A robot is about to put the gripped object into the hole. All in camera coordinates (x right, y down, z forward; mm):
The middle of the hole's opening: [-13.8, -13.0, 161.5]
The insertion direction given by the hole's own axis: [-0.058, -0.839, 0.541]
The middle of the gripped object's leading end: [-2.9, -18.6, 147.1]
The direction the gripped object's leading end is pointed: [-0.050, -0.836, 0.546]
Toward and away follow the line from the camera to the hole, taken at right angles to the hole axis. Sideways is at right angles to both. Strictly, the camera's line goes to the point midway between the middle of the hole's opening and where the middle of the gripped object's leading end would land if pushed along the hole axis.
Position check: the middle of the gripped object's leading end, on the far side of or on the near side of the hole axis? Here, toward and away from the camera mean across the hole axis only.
Near side

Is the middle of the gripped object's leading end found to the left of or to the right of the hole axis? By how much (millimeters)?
Right, 10 mm

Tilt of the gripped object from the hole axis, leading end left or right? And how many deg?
0°
